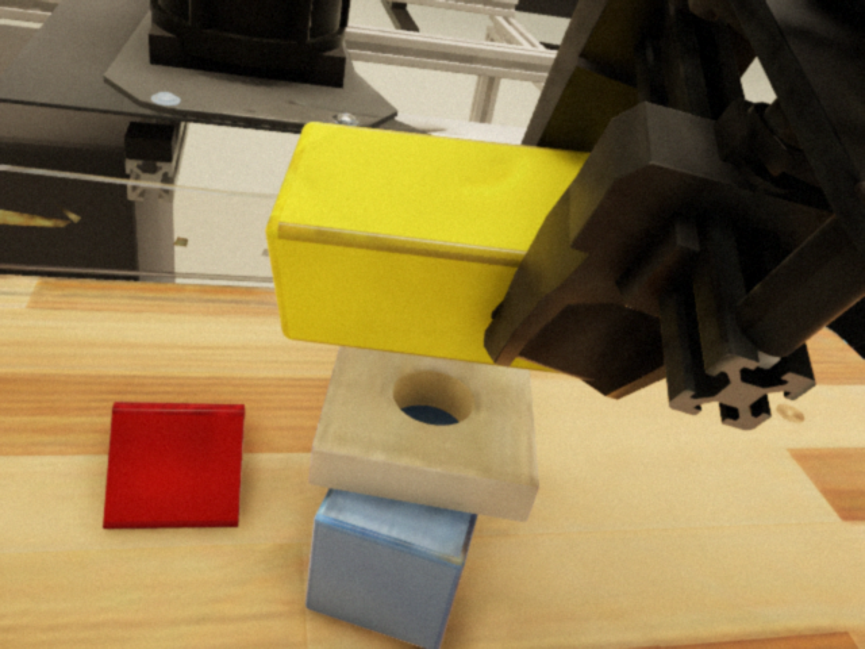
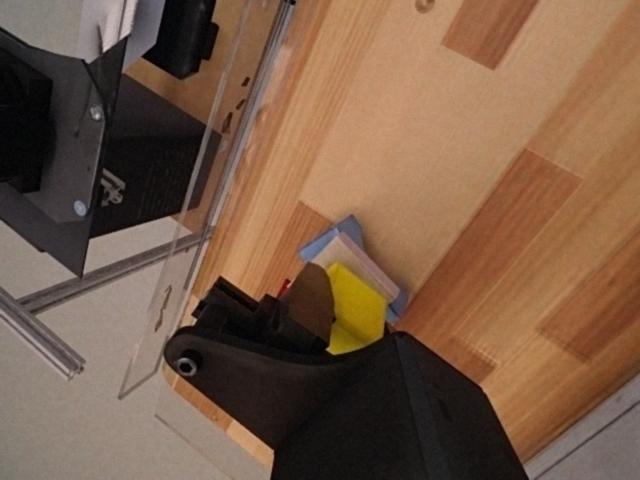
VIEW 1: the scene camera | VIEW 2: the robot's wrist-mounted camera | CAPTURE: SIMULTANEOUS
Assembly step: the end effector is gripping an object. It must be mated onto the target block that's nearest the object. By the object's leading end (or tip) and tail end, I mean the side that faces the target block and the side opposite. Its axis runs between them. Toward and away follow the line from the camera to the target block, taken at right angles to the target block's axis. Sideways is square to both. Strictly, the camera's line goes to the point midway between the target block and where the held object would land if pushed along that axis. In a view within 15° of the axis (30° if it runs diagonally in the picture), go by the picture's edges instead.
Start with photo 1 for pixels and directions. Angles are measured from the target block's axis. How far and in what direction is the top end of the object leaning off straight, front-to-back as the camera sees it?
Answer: 18° toward the camera
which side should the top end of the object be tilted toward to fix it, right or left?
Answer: right
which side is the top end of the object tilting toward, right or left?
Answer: left
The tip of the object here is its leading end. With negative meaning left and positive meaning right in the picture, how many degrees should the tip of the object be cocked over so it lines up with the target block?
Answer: -4°
